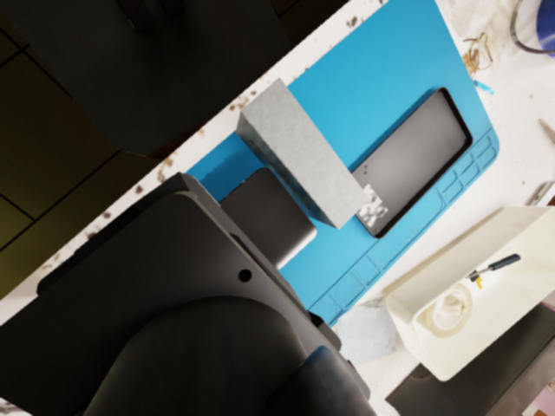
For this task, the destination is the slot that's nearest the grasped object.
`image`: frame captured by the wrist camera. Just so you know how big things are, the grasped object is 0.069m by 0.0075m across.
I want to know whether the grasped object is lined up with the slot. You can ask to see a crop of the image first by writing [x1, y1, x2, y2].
[220, 120, 380, 280]
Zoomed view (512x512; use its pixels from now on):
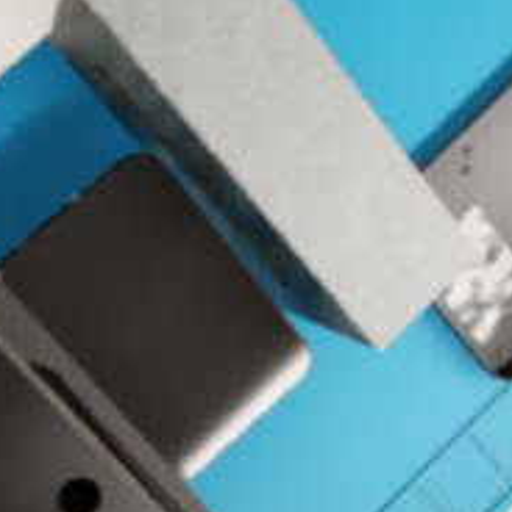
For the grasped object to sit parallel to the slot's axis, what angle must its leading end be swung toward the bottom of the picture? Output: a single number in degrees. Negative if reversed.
-2
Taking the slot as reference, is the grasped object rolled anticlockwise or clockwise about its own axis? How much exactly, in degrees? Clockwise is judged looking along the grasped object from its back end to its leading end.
0°
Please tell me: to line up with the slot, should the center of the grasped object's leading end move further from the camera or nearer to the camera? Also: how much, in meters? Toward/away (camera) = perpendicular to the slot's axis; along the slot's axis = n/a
Can't tell exactly from this view: somewhere between 0.013 m nearer and 0.000 m. A closer look or another angle would help.
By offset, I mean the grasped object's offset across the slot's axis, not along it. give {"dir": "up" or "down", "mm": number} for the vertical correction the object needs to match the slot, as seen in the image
{"dir": "up", "mm": 19}
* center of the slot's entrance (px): [197, 182]
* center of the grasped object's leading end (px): [234, 255]
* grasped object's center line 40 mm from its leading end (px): [106, 366]
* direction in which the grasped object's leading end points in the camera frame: [0.75, -0.65, 0.09]
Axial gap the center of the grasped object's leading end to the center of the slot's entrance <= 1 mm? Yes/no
no
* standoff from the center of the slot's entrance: 0.005 m
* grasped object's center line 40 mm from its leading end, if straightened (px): [111, 371]
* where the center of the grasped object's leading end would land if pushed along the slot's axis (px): [249, 240]
